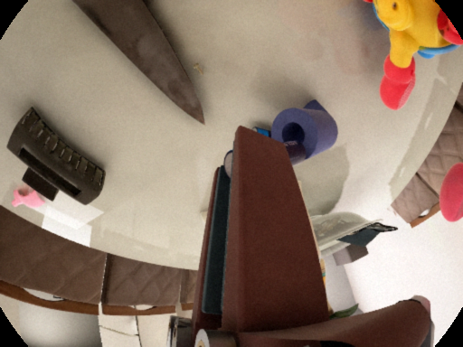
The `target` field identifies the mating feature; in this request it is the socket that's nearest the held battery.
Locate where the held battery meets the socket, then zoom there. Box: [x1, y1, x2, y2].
[270, 90, 370, 190]
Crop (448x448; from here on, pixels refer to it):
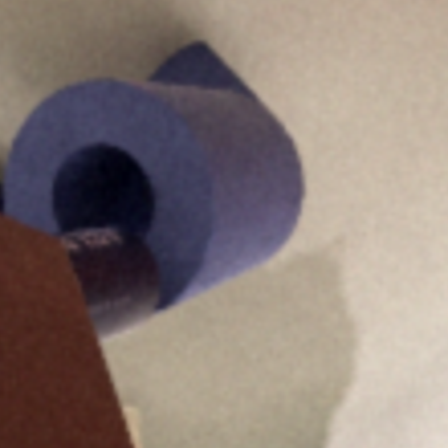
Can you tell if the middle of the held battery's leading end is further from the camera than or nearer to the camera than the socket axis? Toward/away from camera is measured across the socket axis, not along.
nearer
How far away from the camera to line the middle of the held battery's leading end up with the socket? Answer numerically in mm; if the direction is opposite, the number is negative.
+3
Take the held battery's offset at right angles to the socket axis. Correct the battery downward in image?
No
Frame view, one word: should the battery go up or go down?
up
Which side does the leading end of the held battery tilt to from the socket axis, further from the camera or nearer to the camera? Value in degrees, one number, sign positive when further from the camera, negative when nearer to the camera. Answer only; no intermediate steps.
-1
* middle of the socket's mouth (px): (101, 202)
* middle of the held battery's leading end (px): (115, 280)
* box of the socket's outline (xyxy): [51, 143, 154, 260]
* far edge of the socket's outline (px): (54, 216)
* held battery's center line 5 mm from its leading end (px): (96, 285)
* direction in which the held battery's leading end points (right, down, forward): [0.76, -0.20, 0.62]
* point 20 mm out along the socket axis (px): (23, 216)
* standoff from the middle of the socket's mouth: 7 mm
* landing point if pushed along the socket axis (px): (139, 272)
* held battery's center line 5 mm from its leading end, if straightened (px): (97, 286)
